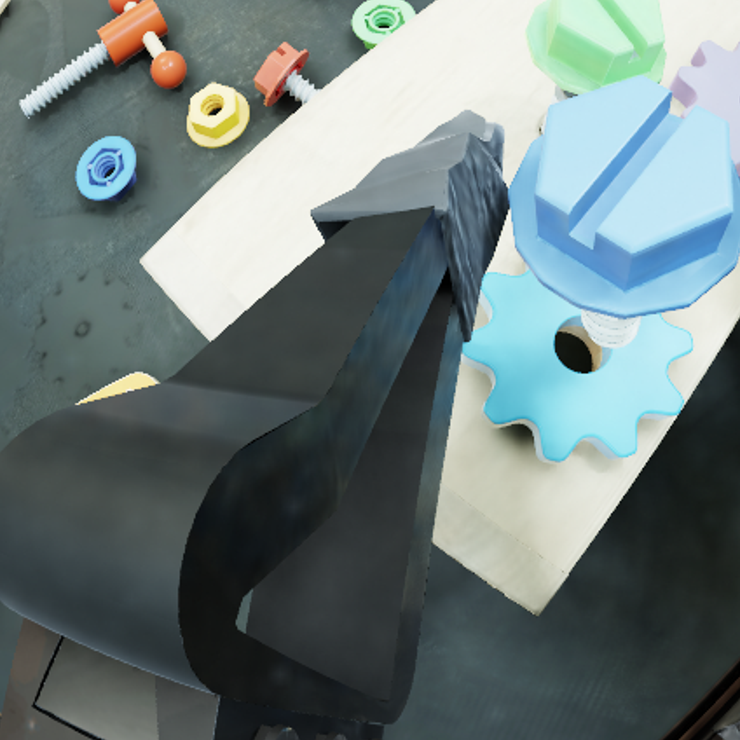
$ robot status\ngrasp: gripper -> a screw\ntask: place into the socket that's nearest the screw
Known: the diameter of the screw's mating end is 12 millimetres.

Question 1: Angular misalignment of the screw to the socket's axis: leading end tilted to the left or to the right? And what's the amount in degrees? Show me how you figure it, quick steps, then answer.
Leading end at (612, 324)
50 mm back along its center line: (634, 194)
If it were straight, that would be at (711, 227)
The difference has a component of 72.1 px to the left
At about 6.91 px/mm, that's 72.1 / 6.91 = 10.4 mm
Its back end leans asin(10.4 / 50) = 12° that way, so its leading end points to the right
Answer: right, 12 deg

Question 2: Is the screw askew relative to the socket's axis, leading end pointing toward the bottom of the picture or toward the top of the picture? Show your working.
Leading end at (612, 324)
50 mm back along its center line: (634, 194)
If it were straight, that would be at (711, 227)
The difference has a component of 28.2 px toward the top of the picture
At about 6.64 px/mm, that's 28.2 / 6.64 = 4.2 mm
Its back end leans asin(4.2 / 50) = 5° that way, so its leading end points toward the bottom of the picture
Answer: down

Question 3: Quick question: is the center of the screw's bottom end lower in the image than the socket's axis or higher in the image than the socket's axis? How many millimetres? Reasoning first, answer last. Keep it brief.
Leading end at (612, 324), socket at (583, 344)
Gap along the axis ≈ 14.3 mm
Pushed straight in, it lands at (595, 340)
Its miss has a component of 4.5 px toward the top of the picture
Scale that way ≈ 4.29 px/mm
Offset = 4.5 / 4.29 = 1.0 mm
Answer: higher, 1.0 mm

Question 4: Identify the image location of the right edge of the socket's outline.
(611, 346)
